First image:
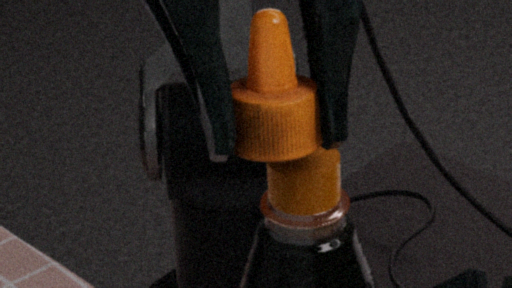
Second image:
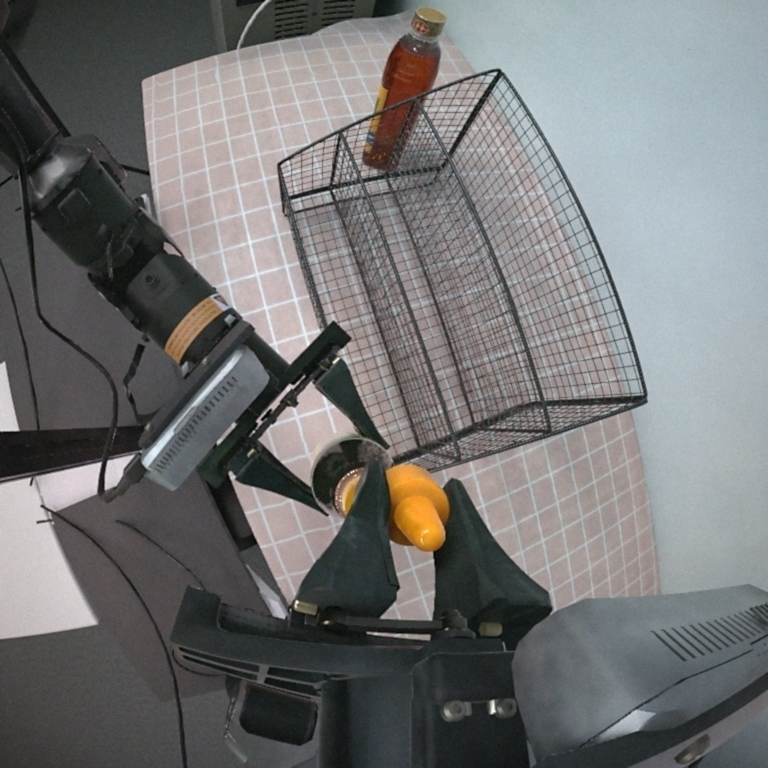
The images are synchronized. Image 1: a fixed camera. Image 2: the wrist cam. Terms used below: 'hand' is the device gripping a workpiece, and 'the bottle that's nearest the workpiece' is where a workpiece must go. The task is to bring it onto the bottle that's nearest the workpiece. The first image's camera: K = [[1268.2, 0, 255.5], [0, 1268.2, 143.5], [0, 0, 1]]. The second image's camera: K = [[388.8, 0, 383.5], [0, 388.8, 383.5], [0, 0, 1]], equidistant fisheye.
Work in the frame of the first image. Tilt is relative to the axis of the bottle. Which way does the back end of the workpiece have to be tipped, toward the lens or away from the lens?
Toward the lens
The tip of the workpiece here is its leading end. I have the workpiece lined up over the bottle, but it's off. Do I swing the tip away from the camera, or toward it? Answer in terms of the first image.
Away from the camera.
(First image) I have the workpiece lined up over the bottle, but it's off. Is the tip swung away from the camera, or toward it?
Toward the camera.
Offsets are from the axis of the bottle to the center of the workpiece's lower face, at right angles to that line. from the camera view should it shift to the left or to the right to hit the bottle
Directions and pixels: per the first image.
to the right
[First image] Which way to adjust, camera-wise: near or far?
Far.
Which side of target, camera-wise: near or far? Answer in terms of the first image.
Near.
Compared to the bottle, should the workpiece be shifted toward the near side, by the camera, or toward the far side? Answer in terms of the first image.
Toward the far side, 10.7 mm.
